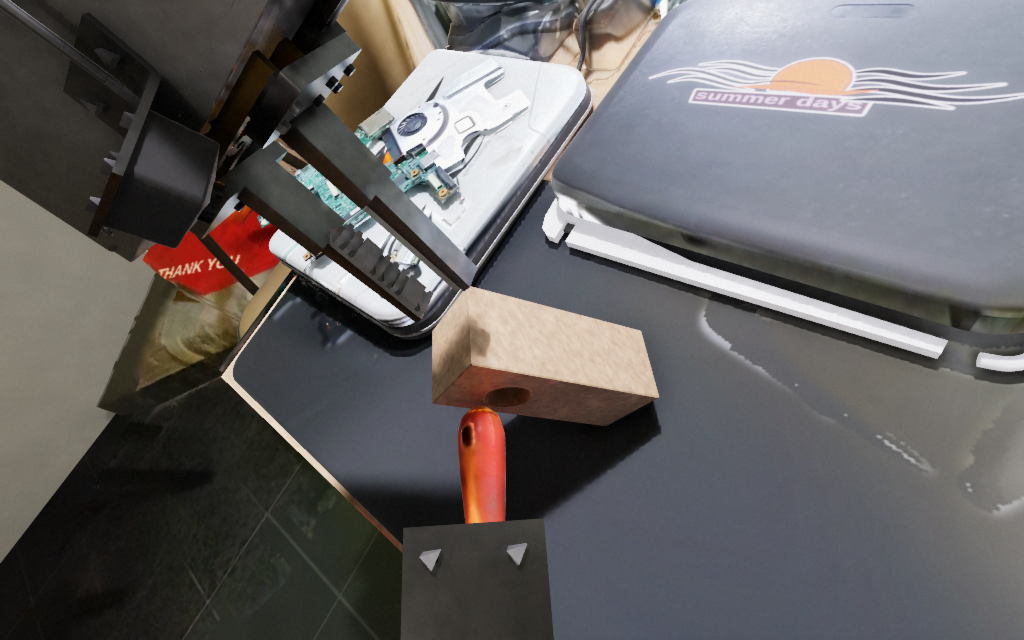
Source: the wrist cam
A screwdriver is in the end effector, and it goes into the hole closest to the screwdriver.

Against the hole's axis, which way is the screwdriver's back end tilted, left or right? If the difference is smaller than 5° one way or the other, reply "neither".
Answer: neither

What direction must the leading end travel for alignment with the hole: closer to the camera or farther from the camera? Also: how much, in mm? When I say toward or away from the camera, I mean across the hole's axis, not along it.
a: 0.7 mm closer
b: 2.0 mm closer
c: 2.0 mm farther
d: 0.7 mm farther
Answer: c

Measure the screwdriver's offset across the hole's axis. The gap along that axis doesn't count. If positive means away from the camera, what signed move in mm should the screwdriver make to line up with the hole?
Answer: +2.0 mm

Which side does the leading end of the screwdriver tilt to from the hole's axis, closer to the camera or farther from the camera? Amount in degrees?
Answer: 6° closer

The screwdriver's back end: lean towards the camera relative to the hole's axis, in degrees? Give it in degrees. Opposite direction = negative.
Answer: -6
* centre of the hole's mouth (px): (507, 397)
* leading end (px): (479, 408)
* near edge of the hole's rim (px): (507, 387)
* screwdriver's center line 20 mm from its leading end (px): (482, 453)
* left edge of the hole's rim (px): (483, 399)
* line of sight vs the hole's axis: 67°
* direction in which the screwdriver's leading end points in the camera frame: [-0.08, -0.89, 0.44]
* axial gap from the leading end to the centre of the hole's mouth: 5.0 mm
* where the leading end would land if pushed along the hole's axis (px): (479, 398)
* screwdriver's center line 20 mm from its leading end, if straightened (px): (482, 452)
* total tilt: 6°
